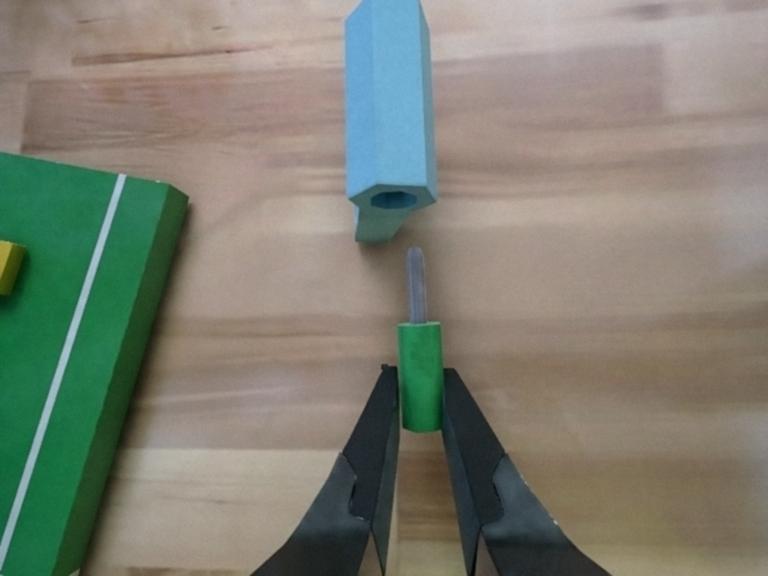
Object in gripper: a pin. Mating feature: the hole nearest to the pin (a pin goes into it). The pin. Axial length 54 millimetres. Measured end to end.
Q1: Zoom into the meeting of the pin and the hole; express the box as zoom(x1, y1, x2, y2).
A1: zoom(270, 130, 600, 460)
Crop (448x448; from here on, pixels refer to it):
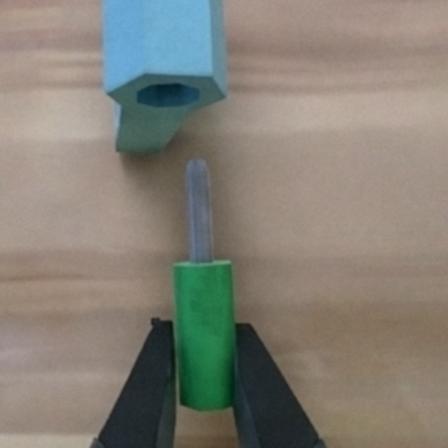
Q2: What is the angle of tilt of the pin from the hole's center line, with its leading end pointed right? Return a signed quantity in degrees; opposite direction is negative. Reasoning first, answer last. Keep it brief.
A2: Leading end at (196, 159)
50 mm back along its center line: (208, 382)
If it were straight, that would be at (205, 389)
The difference has a component of 4.0 px right
At about 4.62 px/mm, that's 4.0 / 4.62 = 0.9 mm
Its rear end leans asin(0.9 / 50) = 1° that way, so its leading end points left
Answer: -1
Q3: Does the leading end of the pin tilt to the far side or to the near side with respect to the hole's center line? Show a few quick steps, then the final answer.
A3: Leading end at (196, 159)
50 mm back along its center line: (208, 382)
If it were straight, that would be at (205, 389)
The difference has a component of 5.1 px to the far side
At about 0.84 px/mm, that's 5.1 / 0.84 = 6.1 mm
Its rear end leans asin(6.1 / 50) = 7° that way, so its leading end points to the near side
Answer: near side
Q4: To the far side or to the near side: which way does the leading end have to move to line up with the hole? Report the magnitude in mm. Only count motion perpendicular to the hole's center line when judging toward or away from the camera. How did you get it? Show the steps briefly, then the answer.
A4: Leading end at (196, 159), hole at (167, 96)
Gap along the axis ≈ 12.4 mm
Pushed straight in, it lands at (194, 106)
Its miss has a component of 12.0 px to the far side
Scale that way ≈ 1.59 px/mm
Offset = 12.0 / 1.59 = 7.5 mm
Answer: 7.5 mm to the near side
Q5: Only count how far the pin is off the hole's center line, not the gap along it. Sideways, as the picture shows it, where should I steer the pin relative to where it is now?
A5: Further left
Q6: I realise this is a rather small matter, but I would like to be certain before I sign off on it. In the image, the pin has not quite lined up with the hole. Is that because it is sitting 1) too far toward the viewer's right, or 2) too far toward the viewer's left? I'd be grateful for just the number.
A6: 1
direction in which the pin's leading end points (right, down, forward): [-0.05, -1.00, 0.02]
